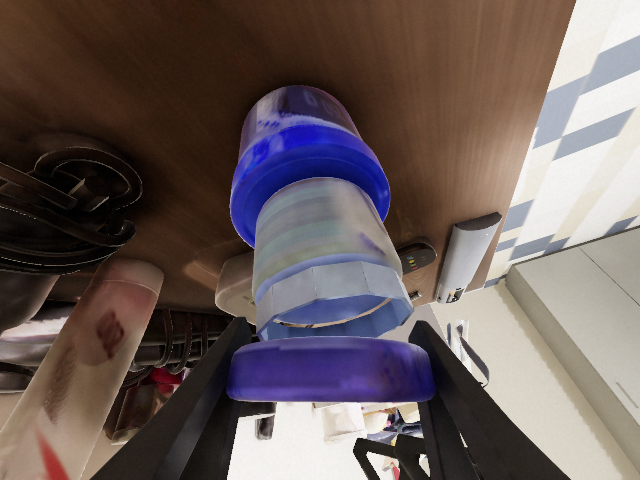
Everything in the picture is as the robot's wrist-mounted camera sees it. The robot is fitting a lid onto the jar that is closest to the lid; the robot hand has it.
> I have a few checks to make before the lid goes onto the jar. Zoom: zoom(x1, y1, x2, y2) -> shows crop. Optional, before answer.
zoom(140, 140, 480, 480)
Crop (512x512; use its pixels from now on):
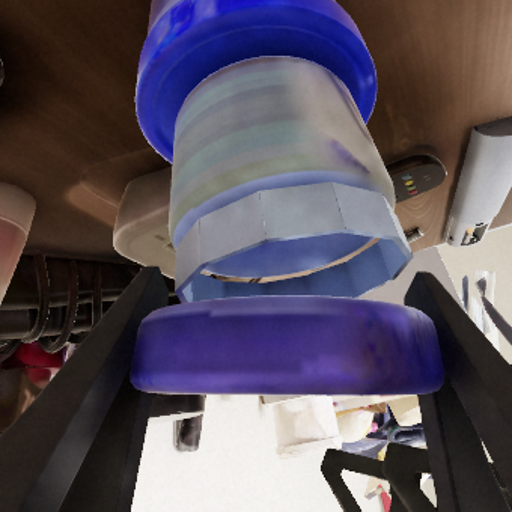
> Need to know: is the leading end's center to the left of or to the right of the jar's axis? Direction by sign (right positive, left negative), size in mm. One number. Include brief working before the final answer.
Leading end at (287,316), jar at (296,284)
Gap along the axis ≈ 6.4 mm
Pushed straight on, it lands at (282,286)
Its miss has a component of 14.0 px left
Scale that way ≈ 4.35 px/mm
Offset = 14.0 / 4.35 = 3.2 mm
Final answer: -3.2
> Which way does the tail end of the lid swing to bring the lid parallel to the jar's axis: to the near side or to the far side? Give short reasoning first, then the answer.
Leading end at (287,316)
10 mm back along its center line: (287,370)
If it were straight, that would be at (295,369)
The difference has a component of 0.7 px to the far side
At about 0.69 px/mm, that's 0.7 / 0.69 = 1.0 mm
Its tail end leans asin(1.0 / 10) = 6° that way, so its leading end points to the near side
Final answer: near side
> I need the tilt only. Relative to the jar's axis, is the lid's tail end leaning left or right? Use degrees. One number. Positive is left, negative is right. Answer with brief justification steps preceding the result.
Leading end at (287,316)
10 mm back along its center line: (287,370)
If it were straight, that would be at (295,369)
The difference has a component of 8.6 px left
At about 4.95 px/mm, that's 8.6 / 4.95 = 1.7 mm
Its tail end leans asin(1.7 / 10) = 10° that way, so its leading end points right
Final answer: 10
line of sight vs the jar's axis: 73 deg
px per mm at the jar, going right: 4.3
